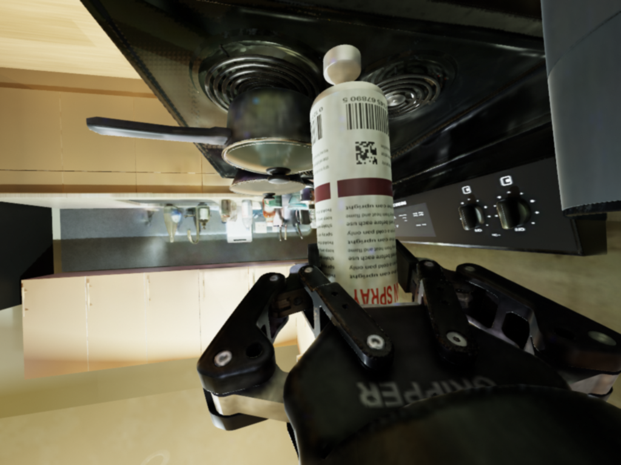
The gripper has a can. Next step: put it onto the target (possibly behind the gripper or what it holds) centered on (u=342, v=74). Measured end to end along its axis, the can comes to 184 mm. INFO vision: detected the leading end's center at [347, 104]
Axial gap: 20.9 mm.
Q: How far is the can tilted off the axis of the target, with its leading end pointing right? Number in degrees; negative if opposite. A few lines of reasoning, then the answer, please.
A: Leading end at [347, 104]
50 mm back along its center line: [351, 175]
If it were straight, that would be at [349, 175]
The difference has a component of 1.7 px right
At about 1.45 px/mm, that's 1.7 / 1.45 = 1.2 mm
Its tail end leans asin(1.2 / 50) = 1° that way, so its leading end points left
=> -1
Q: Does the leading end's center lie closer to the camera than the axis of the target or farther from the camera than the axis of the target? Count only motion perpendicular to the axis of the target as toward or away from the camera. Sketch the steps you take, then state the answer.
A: Leading end at [347, 104], target at [342, 74]
Gap along the axis ≈ 20.9 mm
Pushed straight on, it lands at [346, 75]
Its miss has a component of 1.8 px farther from the camera
Scale that way ≈ 0.99 px/mm
Offset = 1.8 / 0.99 = 1.8 mm
=> farther
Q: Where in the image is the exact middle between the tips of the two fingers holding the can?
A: [351, 250]
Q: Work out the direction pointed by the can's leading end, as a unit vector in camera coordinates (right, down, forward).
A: [-0.06, -1.00, 0.01]
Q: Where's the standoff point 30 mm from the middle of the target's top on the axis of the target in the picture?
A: [343, 116]
